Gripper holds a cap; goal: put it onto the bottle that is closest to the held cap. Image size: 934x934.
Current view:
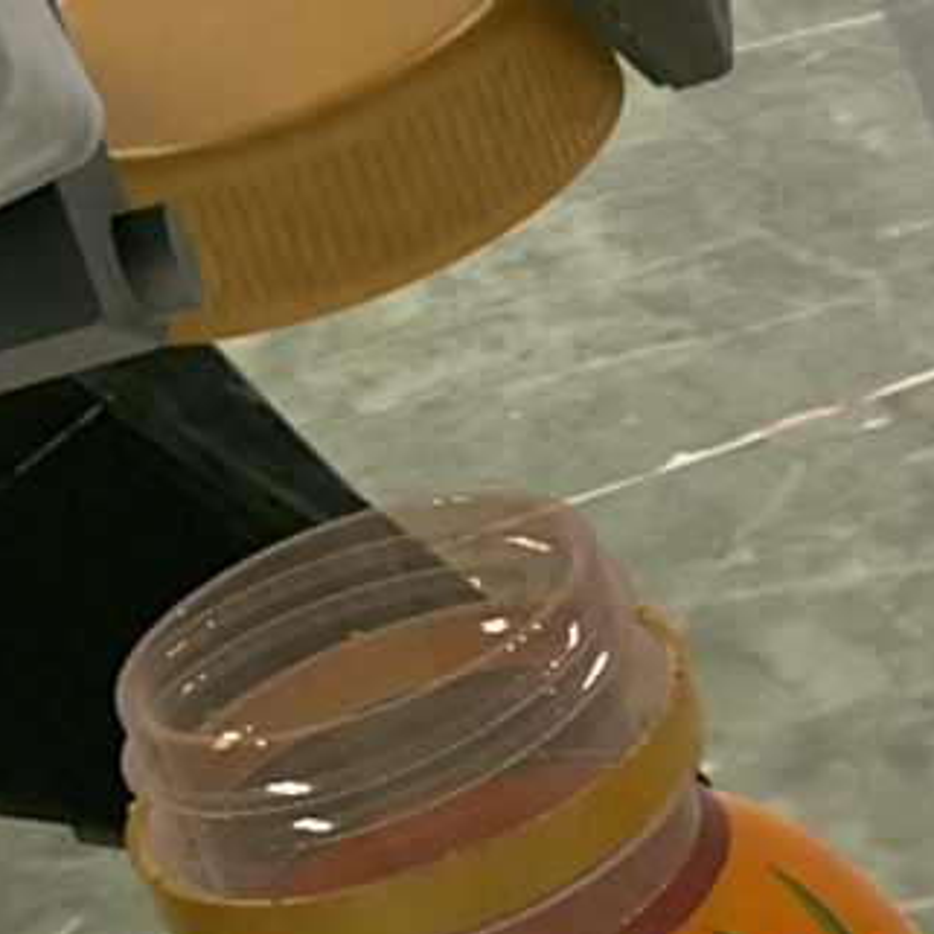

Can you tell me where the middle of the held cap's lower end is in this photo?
(328, 181)
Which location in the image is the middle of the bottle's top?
(353, 613)
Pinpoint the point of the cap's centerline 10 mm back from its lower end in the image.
(277, 45)
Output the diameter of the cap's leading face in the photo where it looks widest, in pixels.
623
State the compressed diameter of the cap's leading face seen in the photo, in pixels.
243
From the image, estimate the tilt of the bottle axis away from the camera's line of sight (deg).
67.1
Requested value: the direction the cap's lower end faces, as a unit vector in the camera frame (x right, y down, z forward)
[0.33, 0.81, 0.48]
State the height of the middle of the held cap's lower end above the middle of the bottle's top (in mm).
29.7
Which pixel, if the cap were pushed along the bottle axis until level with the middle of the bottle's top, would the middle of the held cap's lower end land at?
(476, 576)
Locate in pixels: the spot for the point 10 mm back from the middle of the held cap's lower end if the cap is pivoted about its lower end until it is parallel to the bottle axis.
(276, 42)
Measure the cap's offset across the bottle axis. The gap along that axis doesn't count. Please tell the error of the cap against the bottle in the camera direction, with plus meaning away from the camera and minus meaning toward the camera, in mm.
-1.6 mm
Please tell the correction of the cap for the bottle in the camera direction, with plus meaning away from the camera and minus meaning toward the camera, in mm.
+1.6 mm
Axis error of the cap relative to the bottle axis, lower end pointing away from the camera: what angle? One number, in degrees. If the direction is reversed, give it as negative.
4.2
